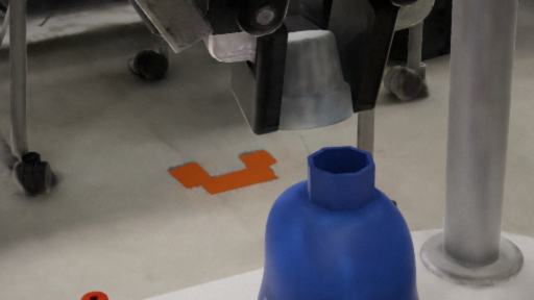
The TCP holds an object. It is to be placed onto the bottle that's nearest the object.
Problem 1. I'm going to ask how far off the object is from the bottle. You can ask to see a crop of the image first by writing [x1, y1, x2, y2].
[210, 20, 430, 240]
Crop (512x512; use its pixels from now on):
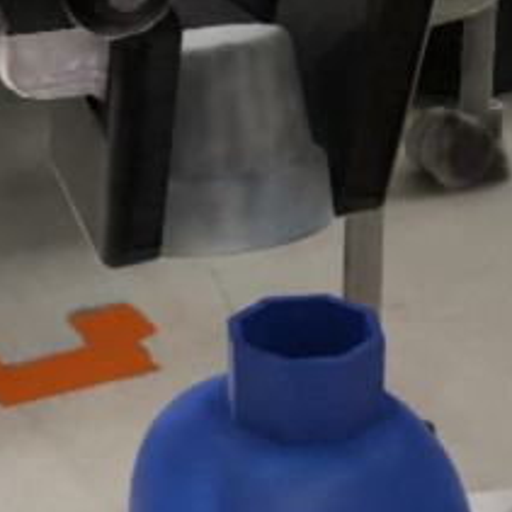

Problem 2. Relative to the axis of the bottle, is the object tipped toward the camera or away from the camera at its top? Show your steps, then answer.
If it were straight, the object would be seen about 65° from end-on
It's seen about 78° from end-on
Its top leans 78 - 65 = 13° away from the camera, so its lower end points toward the camera
=> Away

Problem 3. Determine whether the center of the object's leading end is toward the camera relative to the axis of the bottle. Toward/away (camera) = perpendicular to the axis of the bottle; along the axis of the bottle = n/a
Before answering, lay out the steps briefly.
Lower end at (231, 234), bottle at (306, 328)
Gap along the axis ≈ 13.9 mm
Pushed straight on, it lands at (231, 338)
Its miss has a component of 10.8 px toward the camera
Scale that way ≈ 3.78 px/mm
Offset = 10.8 / 3.78 = 2.9 mm
=> Yes

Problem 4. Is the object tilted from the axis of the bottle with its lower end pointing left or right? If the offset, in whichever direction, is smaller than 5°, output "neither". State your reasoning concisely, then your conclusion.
Lower end at (231, 234)
20 mm back along its center line: (208, 66)
If it were straight, that would be at (230, 74)
The difference has a component of 22.4 px left
At about 8.7 px/mm, that's 22.4 / 8.7 = 2.6 mm
Its top leans asin(2.6 / 20) = 7° that way, so its lower end points right
=> Right

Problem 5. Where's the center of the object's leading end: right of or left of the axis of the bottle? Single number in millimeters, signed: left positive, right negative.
9.0

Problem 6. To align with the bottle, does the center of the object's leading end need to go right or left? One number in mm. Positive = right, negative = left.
9.0
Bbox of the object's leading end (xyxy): [127, 209, 334, 260]
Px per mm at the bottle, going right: 8.3
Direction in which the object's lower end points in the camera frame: [0.14, 0.96, 0.23]
